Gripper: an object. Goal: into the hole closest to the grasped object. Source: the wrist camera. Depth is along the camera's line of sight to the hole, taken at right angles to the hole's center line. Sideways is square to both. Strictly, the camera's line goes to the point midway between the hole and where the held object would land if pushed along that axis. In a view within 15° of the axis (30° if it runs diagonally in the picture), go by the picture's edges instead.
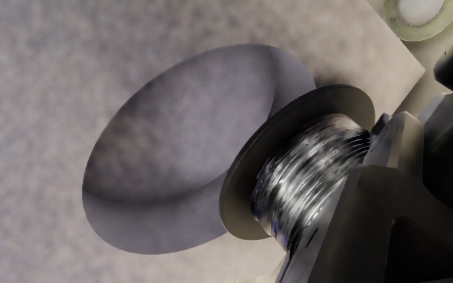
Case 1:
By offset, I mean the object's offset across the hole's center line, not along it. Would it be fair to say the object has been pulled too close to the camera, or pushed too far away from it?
pushed

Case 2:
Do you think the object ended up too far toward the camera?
No

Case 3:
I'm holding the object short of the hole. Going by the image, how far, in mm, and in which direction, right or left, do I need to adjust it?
14.3 mm, left

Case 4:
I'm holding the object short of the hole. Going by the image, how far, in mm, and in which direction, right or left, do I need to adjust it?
14.3 mm, left
